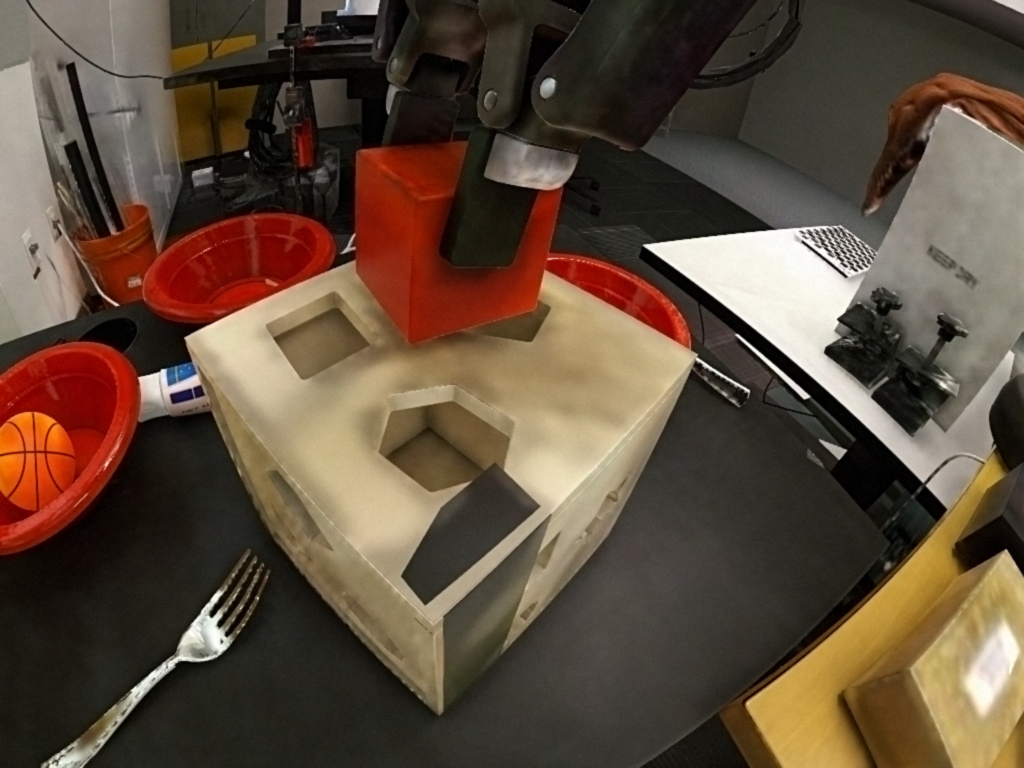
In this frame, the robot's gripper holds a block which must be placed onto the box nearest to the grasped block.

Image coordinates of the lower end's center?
(442, 290)

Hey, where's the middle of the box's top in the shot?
(443, 341)

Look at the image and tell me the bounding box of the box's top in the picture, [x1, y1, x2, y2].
[183, 222, 700, 628]

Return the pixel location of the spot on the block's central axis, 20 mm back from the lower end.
(448, 239)

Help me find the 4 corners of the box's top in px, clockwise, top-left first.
(183, 338), (451, 222), (700, 353), (435, 628)

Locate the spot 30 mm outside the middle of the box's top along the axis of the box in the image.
(447, 266)

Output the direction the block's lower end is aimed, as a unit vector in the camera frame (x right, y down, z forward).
[-0.16, 0.73, 0.67]

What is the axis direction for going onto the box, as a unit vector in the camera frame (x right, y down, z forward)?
[-0.12, 0.73, 0.68]

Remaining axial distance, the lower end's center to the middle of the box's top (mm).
15 mm

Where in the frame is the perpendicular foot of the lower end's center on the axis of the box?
(444, 307)

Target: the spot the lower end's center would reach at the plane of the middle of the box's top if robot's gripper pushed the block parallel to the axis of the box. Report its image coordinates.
(441, 324)

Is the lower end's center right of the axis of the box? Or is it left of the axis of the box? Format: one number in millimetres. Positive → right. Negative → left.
-1

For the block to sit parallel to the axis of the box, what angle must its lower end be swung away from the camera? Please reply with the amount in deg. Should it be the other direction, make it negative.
0.2

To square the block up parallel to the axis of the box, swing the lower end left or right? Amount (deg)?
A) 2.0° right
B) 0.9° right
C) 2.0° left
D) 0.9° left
A

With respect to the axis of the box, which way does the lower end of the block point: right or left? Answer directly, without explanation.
left

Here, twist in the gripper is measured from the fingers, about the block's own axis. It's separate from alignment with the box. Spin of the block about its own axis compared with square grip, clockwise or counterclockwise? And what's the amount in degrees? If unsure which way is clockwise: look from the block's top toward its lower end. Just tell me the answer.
1.5° counterclockwise

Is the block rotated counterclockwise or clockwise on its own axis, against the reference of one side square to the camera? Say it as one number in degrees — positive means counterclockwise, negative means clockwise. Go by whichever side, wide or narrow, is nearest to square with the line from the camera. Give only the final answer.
31.4

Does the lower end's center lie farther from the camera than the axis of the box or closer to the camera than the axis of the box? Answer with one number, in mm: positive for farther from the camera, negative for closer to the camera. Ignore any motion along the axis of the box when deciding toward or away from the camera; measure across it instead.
10

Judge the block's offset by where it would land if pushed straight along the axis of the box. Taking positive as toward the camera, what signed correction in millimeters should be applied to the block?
+10 mm

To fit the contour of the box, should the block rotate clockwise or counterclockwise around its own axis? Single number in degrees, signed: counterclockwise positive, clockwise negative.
14.7

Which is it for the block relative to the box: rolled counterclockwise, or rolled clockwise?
clockwise

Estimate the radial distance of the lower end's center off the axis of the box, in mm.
10
